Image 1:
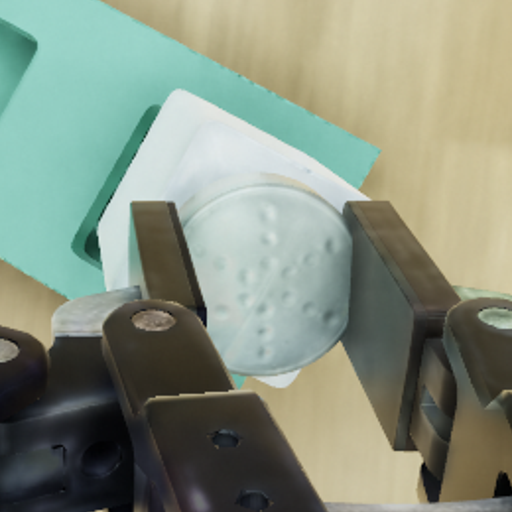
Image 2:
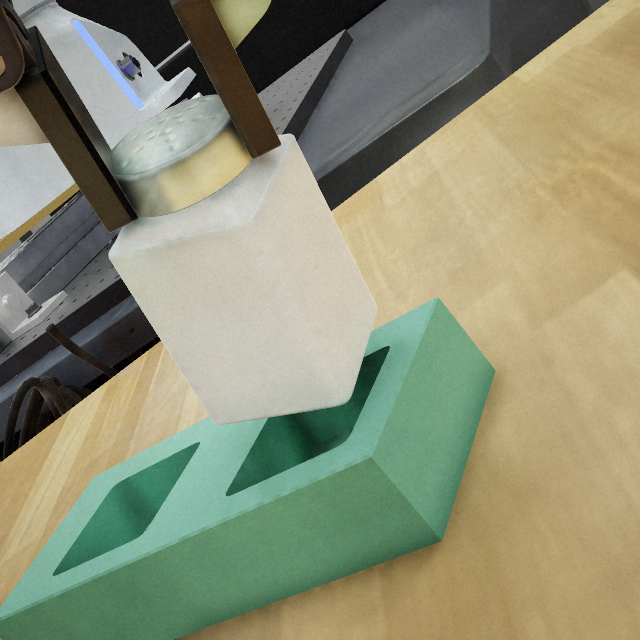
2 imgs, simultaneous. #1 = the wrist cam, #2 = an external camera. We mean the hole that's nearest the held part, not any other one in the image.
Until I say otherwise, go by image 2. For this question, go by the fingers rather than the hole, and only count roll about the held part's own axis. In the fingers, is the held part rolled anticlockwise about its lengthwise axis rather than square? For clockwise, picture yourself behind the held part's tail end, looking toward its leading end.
No
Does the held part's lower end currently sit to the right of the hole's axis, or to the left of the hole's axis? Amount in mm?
Right, 6.2 mm
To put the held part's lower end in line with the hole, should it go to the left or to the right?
Left
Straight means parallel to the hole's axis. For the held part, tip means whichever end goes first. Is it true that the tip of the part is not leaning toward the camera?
Yes
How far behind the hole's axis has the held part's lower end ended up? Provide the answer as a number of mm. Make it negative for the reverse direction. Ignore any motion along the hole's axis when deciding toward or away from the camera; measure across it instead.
2.8
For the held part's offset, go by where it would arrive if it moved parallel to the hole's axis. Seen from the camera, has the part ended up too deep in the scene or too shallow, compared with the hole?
Too deep
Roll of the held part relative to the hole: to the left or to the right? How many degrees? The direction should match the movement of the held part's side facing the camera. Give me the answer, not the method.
Right, 1°
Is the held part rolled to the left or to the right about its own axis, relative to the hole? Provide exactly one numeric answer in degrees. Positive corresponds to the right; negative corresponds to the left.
1
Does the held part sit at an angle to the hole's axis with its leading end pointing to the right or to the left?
Left
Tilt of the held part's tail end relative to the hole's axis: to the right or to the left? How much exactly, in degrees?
Right, 9°
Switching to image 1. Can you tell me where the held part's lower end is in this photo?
(207, 198)
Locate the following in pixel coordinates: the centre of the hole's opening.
(184, 218)
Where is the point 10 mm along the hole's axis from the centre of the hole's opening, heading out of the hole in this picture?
(179, 216)
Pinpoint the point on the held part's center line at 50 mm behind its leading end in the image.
(247, 258)
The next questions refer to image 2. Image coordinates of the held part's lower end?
(299, 367)
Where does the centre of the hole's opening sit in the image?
(308, 419)
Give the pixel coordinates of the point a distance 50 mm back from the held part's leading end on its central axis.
(202, 194)
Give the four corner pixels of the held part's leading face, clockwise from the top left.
(254, 332), (382, 307), (352, 408), (212, 430)
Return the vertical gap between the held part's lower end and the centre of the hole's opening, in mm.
10.4 mm
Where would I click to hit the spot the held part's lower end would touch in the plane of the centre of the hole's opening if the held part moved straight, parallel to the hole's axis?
(326, 399)
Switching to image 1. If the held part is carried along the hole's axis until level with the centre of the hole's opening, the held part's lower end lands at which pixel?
(210, 201)
